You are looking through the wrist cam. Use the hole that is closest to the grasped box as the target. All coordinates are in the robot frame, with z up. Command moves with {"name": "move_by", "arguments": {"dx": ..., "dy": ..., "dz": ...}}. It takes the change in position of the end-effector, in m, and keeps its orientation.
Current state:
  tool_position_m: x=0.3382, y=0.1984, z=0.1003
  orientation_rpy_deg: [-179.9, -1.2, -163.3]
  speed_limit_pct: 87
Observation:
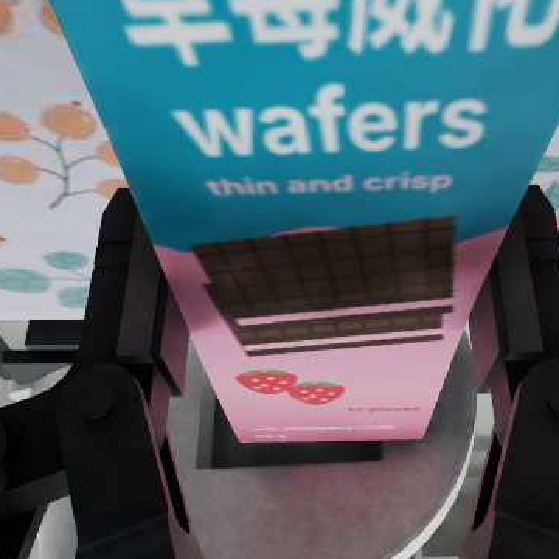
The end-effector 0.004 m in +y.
{"name": "move_by", "arguments": {"dx": 0.0000, "dy": 0.0040, "dz": 0.0000}}
